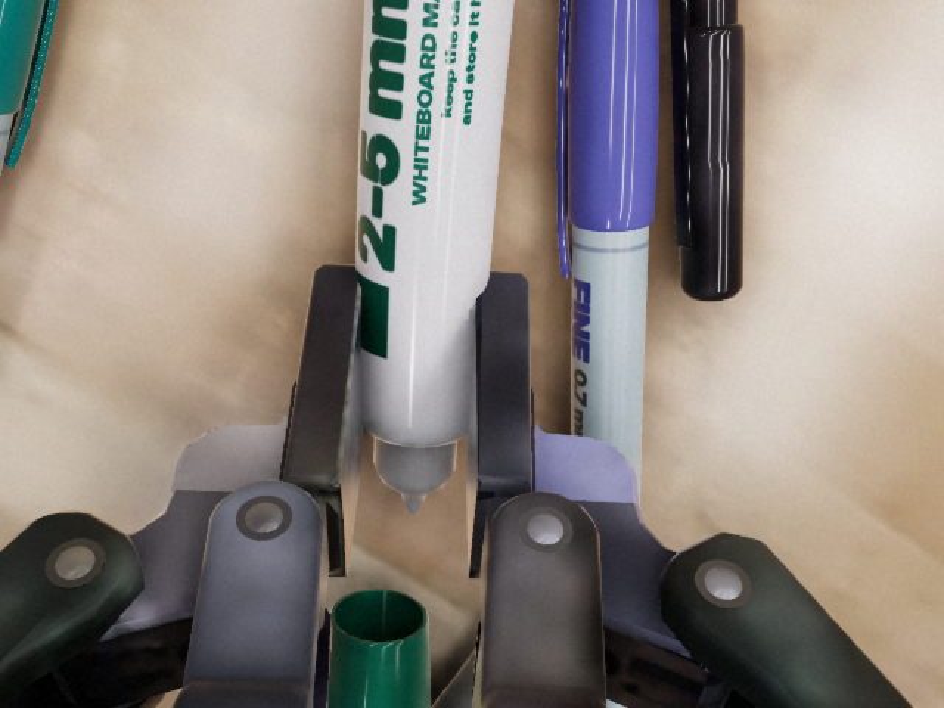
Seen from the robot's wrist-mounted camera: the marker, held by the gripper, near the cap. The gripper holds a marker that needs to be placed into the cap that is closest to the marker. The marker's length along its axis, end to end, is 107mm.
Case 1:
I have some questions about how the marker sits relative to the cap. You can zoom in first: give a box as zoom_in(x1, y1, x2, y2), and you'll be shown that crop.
zoom_in(170, 208, 670, 708)
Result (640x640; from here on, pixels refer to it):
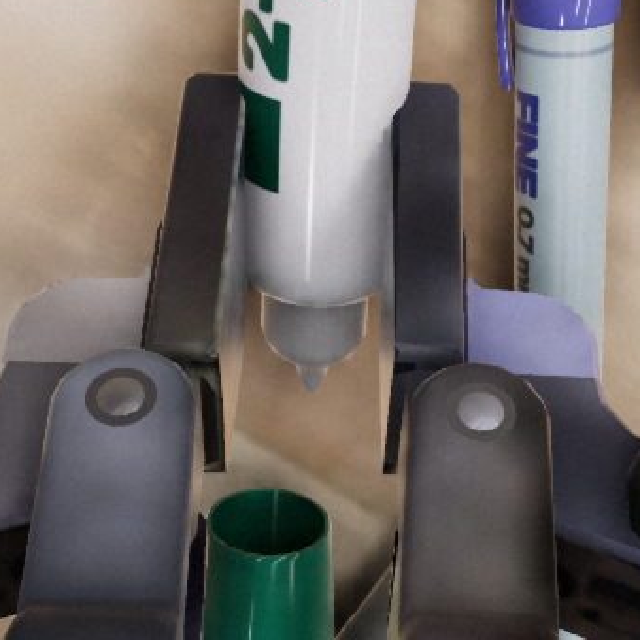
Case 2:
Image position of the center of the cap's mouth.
(268, 521)
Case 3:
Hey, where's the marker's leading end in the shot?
(311, 389)
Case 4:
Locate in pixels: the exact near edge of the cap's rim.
(265, 556)
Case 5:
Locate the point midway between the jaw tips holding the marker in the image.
(322, 143)
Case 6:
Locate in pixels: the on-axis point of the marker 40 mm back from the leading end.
(330, 63)
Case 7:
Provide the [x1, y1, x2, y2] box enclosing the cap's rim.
[210, 490, 325, 555]
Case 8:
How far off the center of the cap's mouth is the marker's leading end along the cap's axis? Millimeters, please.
20 mm
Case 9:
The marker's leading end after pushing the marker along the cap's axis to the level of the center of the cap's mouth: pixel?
(300, 537)
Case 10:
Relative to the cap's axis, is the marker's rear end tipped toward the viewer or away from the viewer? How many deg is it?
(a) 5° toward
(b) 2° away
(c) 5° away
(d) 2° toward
a
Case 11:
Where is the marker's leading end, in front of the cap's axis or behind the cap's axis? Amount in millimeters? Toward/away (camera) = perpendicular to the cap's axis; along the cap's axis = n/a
In front, 3 mm
